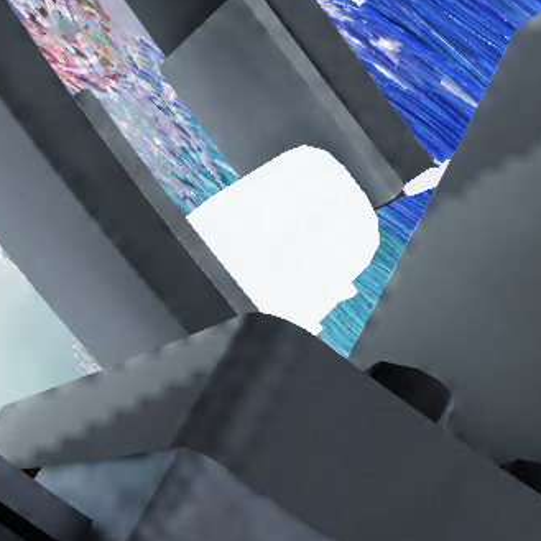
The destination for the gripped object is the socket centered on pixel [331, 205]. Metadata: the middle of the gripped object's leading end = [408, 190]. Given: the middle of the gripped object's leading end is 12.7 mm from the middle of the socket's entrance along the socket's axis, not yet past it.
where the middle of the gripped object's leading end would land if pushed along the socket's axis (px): [351, 217]

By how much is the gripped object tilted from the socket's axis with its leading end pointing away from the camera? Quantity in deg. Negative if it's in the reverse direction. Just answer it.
1

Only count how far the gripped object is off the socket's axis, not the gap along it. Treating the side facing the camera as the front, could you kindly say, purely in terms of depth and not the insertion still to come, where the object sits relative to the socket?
Behind it

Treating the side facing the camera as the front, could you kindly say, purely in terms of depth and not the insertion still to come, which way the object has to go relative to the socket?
Toward the front
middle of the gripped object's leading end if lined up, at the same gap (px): [388, 176]

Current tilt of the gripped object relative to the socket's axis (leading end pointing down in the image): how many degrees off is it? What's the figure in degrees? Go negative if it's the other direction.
1

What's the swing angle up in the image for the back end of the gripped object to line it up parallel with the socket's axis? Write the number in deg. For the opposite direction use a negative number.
-1
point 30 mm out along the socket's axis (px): [479, 128]
